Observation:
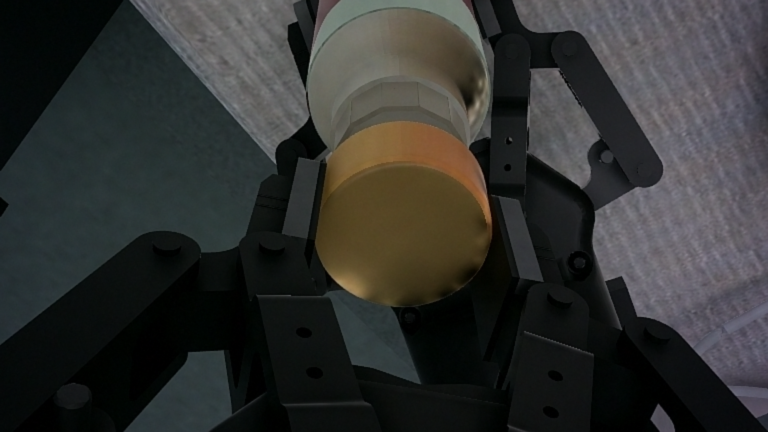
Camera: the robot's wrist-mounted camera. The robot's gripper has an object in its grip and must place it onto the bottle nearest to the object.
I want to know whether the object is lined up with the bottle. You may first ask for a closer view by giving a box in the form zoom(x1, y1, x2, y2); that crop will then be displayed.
zoom(320, 80, 550, 310)
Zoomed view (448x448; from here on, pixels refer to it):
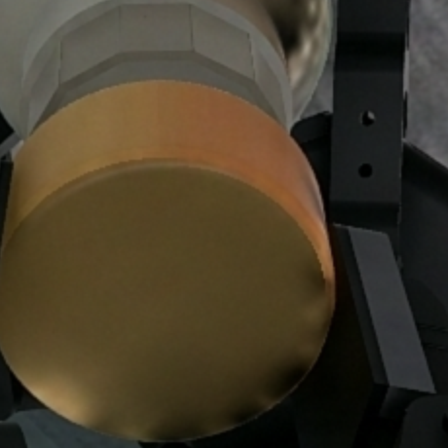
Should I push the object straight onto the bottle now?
No. Swing the object's tail end 3° to the far side, pivoting on its leading end. Then slide it straight on.
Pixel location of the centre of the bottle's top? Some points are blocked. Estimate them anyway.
[158, 168]
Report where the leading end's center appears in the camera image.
[159, 227]
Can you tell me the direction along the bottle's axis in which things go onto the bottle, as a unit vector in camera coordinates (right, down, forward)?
[0.00, -0.57, 0.82]
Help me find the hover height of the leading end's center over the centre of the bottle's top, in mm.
13
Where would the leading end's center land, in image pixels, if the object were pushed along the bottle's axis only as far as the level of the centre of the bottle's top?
[157, 172]
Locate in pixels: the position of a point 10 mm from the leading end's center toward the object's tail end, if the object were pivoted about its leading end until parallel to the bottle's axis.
[160, 273]
